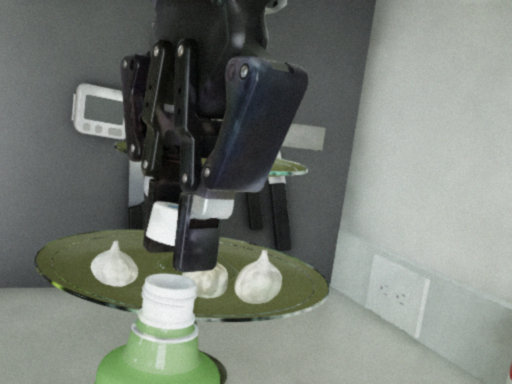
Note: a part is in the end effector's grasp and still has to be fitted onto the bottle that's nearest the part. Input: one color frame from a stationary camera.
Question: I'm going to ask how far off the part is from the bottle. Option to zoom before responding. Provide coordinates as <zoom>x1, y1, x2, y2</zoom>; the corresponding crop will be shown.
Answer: <zoom>120, 210, 220, 310</zoom>
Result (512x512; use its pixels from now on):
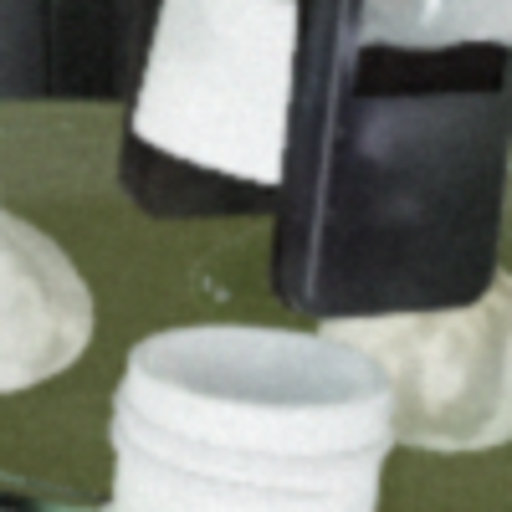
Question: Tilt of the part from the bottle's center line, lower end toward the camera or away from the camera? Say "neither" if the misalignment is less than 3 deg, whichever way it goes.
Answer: Toward
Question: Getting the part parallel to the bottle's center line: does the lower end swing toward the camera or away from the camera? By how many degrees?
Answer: Away, 4 deg
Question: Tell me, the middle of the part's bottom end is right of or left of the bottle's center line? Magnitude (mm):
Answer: Left, 0.1 mm
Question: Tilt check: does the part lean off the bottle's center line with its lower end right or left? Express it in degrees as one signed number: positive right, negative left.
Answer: -6
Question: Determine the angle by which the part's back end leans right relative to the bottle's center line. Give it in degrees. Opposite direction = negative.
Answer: 6
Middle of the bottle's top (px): (261, 363)
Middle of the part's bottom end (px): (284, 159)
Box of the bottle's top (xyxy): [128, 323, 391, 406]
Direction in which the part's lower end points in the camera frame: [-0.24, 0.97, 0.06]
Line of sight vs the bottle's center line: 72 deg
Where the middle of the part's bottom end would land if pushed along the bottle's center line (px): (260, 364)
